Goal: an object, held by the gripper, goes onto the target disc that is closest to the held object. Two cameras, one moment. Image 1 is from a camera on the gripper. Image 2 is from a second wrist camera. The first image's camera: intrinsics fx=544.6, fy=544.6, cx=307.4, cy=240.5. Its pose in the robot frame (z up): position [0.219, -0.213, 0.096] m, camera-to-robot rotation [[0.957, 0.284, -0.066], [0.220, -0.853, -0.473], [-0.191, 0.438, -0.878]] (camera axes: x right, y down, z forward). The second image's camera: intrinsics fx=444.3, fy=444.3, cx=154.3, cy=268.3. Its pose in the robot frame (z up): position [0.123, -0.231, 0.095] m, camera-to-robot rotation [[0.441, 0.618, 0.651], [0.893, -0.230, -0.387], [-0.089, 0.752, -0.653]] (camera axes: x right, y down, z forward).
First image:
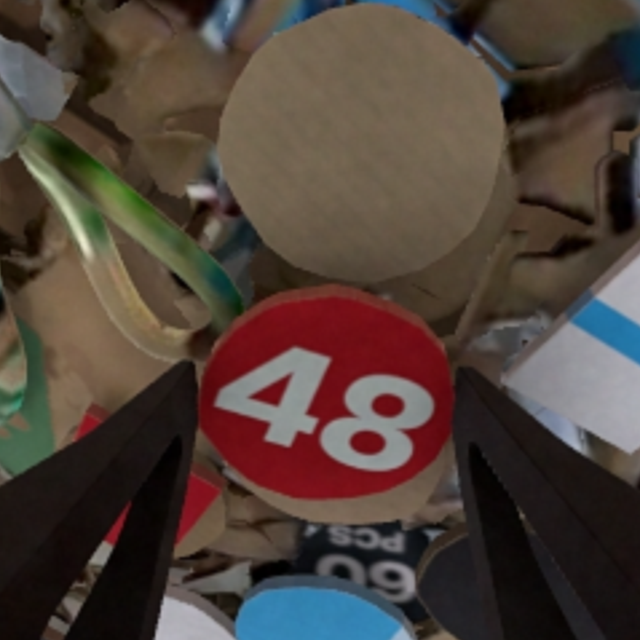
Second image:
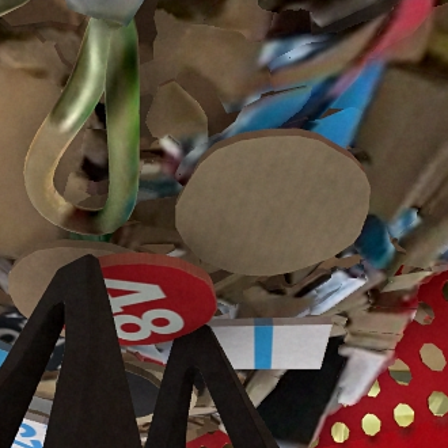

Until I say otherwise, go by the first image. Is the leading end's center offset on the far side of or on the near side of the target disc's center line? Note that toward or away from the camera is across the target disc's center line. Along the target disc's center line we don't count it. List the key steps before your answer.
The first image: leading end at x=324, y=397, target disc at x=327, y=443
The second image: leading end at x=132, y=300, target disc at x=89, y=302
Let g be the gap along the axis, d the offset away from the first image's camera, and s the offset to the right in the first image
s ≈ -3.0 mm
In the first image it looks -9.1 mm out along the axis: 0.74 g + 0.68 d + 0.01 s = -9.1
In the second image it looks 13.6 mm across the axis (right is positive): -0.71 d + 0.7 s = 13.6
Solving: g = 8.1 mm, d = -22.1 mm
So: Near side

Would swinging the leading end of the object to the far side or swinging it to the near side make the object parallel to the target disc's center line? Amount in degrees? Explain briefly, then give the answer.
Leading end at x=324, y=397
10 mm back along its center line: x=323, y=431
If it were straight, that would be at x=315, y=431
The difference has a component of 1.3 px to the near side
At about 3.6 px/mm, that's 1.3 / 3.6 = 0.4 mm
Its back end leans asin(0.4 / 10) = 2° that way, so its leading end points to the far side
So: Near side, 2 degrees

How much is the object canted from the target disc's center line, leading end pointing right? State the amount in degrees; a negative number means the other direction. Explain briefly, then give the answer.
Leading end at x=324, y=397
10 mm back along its center line: x=323, y=431
If it were straight, that would be at x=315, y=431
The difference has a component of 7.7 px right
At about 4.98 px/mm, that's 7.7 / 4.98 = 1.5 mm
Its back end leans asin(1.5 / 10) = 9° that way, so its leading end points left
So: -9
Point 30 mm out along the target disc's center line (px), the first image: x=303, y=557
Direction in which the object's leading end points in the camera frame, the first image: [0.03, -0.44, 0.90]
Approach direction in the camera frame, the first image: [0.19, -0.44, 0.88]
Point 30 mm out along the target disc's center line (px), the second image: x=73, y=375
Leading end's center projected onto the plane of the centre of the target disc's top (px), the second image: x=134, y=281
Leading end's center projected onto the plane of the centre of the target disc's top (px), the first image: x=329, y=373

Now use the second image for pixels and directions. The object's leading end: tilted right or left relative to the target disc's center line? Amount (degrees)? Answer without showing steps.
Left, 7 degrees

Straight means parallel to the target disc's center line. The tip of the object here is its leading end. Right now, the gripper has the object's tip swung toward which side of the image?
Left

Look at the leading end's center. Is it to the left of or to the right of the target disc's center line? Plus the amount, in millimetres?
Right, 14.5 mm

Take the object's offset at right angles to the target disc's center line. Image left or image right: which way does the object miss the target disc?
Image right

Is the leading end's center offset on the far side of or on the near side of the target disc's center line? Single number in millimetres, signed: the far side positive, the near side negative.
-16.9

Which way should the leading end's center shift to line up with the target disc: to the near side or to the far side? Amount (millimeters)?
Far side, 16.9 mm
